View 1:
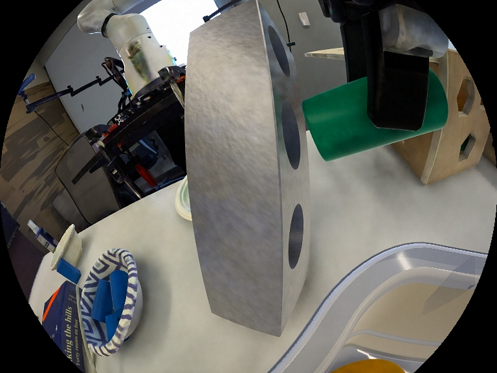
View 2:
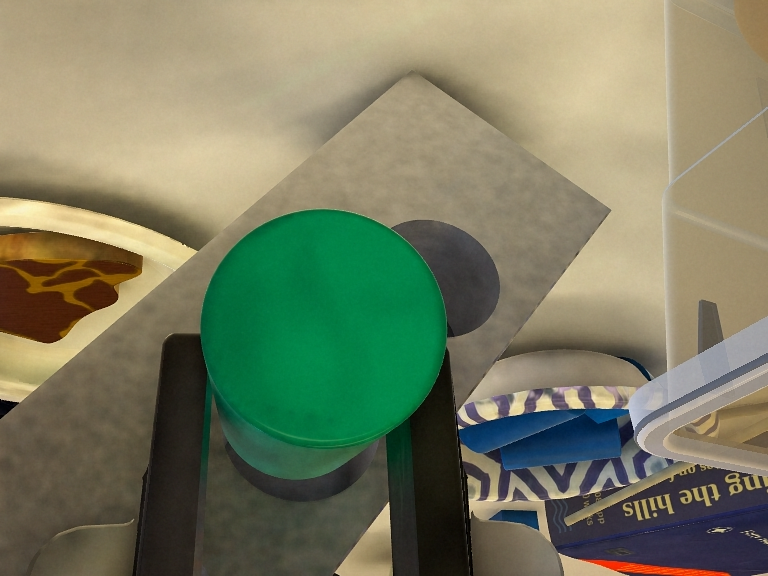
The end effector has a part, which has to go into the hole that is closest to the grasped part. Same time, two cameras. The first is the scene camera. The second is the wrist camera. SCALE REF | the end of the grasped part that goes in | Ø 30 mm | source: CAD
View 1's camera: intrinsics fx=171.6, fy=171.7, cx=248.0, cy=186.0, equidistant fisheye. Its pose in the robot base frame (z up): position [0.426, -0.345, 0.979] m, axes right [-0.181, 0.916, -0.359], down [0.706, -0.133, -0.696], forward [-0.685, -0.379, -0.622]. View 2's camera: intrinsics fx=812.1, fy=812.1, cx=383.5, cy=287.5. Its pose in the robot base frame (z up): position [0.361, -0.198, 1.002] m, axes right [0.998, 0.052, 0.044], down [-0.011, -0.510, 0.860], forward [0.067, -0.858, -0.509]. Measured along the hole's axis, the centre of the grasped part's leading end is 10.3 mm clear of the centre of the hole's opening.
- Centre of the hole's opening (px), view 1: (292, 134)
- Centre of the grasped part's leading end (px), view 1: (315, 131)
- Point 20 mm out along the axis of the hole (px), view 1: (336, 130)
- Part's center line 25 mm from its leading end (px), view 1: (366, 113)
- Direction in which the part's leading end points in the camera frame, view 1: [-0.78, 0.24, 0.59]
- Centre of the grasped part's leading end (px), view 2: (297, 399)
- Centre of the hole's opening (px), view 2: (302, 422)
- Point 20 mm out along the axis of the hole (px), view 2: (316, 381)
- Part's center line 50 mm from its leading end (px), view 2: (319, 343)
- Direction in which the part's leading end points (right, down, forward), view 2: [-0.16, 0.28, 0.95]
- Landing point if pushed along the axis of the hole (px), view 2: (291, 419)
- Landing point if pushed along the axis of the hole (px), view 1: (293, 133)
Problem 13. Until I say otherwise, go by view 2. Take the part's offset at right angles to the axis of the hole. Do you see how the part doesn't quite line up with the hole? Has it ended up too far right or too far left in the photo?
It's ended up too far left.
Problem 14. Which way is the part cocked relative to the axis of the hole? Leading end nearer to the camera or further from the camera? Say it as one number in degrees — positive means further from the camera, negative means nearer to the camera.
15
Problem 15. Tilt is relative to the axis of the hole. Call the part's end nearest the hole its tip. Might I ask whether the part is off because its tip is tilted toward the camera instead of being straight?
No
